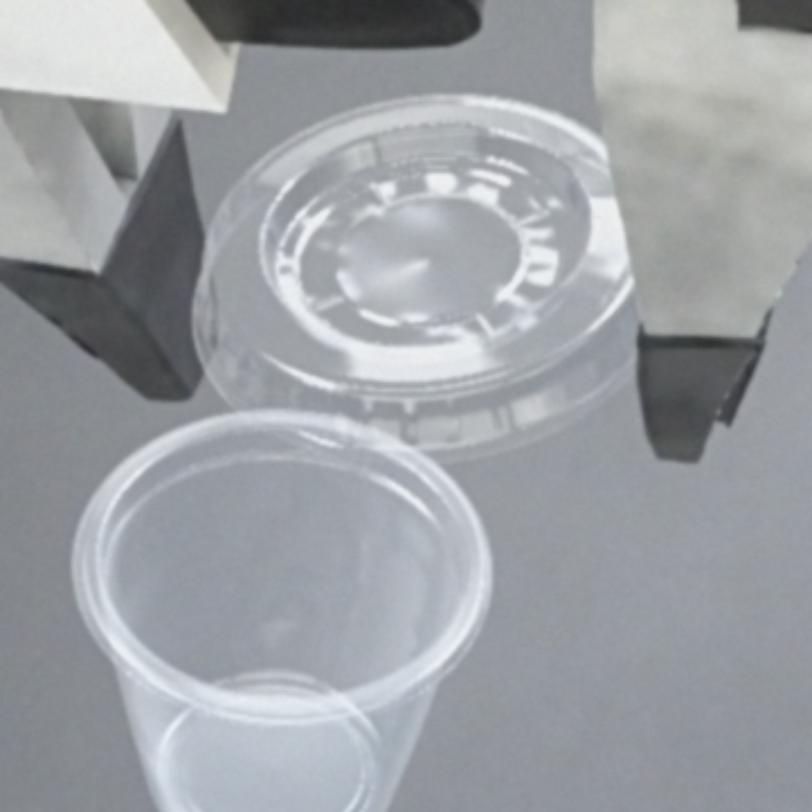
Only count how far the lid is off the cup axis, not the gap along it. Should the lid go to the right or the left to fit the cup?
It should go to the left.
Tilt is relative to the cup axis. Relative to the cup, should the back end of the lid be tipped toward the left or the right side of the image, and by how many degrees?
Toward the right side, 9 degrees
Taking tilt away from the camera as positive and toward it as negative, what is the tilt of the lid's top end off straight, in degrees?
+2°
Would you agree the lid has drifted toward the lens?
No
